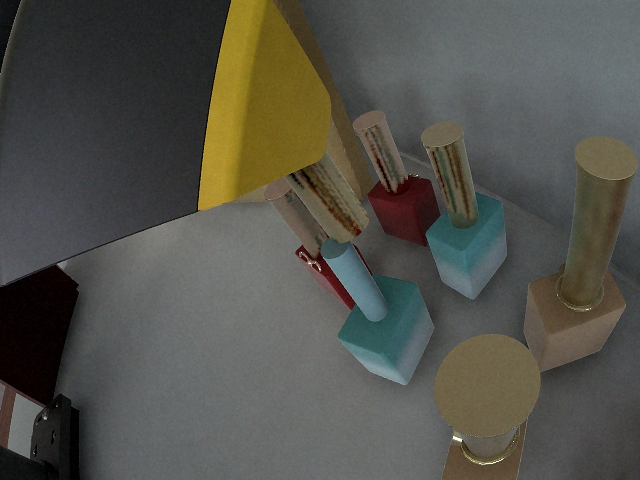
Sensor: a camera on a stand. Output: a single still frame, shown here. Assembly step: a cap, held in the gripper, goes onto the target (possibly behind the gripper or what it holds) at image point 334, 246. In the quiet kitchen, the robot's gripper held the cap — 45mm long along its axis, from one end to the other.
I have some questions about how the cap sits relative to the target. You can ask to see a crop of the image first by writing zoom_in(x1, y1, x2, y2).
zoom_in(270, 120, 430, 280)
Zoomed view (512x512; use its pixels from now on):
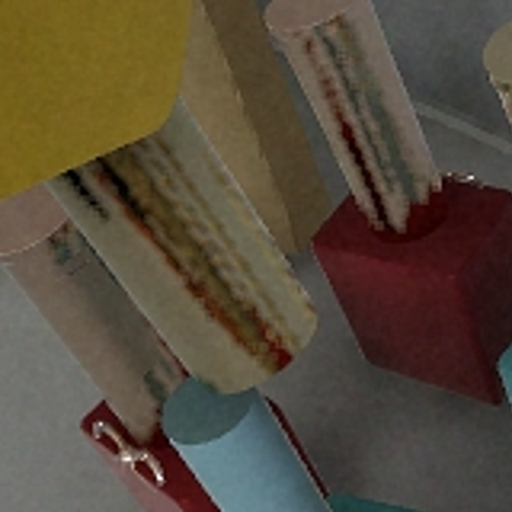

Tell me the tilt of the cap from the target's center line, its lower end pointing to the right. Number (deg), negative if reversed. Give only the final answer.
4

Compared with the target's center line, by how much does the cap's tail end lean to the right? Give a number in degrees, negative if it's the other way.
-4

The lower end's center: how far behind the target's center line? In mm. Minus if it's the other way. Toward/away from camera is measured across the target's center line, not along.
1

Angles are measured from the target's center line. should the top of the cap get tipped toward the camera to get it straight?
yes

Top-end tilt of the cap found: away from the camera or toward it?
The top end is tilted 12° away from the camera.

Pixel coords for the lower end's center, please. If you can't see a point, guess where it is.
x=256, y=344

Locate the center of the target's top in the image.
x=207, y=404

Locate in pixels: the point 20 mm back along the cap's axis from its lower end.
x=131, y=167

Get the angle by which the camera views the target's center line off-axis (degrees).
49 deg

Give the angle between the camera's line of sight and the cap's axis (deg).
62 deg

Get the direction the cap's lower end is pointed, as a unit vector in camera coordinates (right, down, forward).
[0.54, 0.71, 0.46]

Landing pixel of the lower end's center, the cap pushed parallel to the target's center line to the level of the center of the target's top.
x=265, y=360

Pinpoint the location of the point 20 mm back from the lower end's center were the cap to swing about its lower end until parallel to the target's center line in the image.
x=156, y=174
